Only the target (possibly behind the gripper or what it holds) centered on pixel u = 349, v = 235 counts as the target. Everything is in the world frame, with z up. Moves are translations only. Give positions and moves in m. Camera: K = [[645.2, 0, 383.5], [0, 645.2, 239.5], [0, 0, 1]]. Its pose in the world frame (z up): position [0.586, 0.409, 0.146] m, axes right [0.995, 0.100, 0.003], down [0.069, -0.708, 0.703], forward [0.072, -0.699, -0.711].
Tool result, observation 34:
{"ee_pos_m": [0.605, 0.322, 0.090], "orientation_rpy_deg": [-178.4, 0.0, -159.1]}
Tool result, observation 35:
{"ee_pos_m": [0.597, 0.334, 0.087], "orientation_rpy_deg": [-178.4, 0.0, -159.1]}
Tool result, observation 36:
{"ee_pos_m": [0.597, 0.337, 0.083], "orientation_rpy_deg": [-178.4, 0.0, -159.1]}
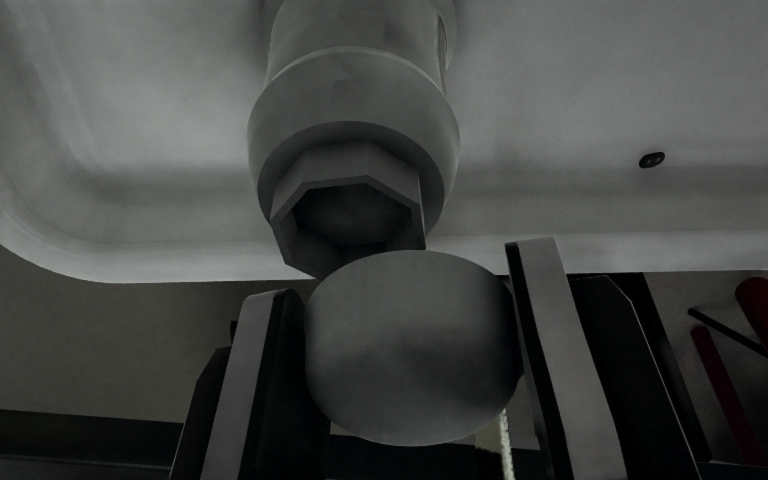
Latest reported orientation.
[-178.4, 0.0, -159.1]
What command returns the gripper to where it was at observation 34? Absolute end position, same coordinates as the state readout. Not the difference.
[0.605, 0.322, 0.090]
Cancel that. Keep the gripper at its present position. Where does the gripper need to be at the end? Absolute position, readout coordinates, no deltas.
[0.597, 0.337, 0.083]
